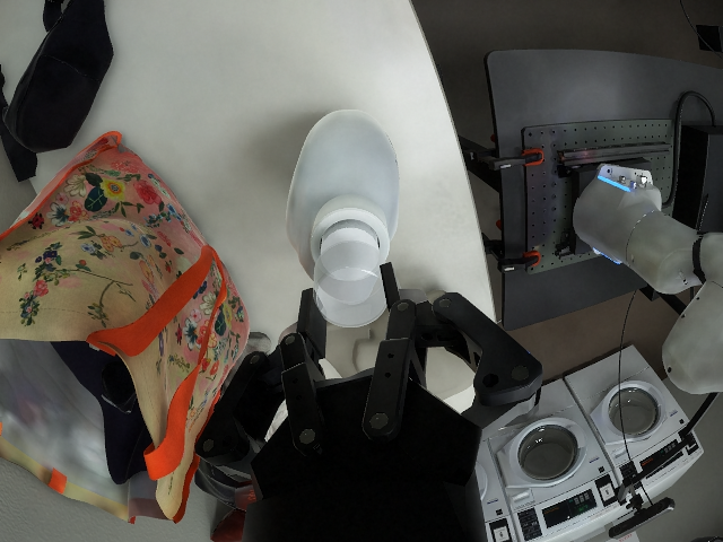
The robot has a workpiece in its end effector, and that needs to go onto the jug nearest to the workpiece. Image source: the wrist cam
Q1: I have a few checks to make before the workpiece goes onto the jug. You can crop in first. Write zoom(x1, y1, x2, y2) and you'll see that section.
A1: zoom(310, 200, 430, 320)
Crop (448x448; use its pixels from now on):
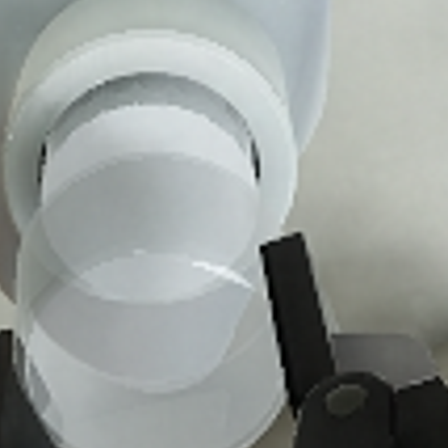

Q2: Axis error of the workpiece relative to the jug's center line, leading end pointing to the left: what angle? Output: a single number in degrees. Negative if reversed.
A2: 0
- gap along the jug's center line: 24 mm
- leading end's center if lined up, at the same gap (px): (151, 274)
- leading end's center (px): (152, 273)
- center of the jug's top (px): (149, 206)
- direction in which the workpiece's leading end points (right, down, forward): [-0.05, -0.55, 0.83]
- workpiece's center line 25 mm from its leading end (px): (157, 367)
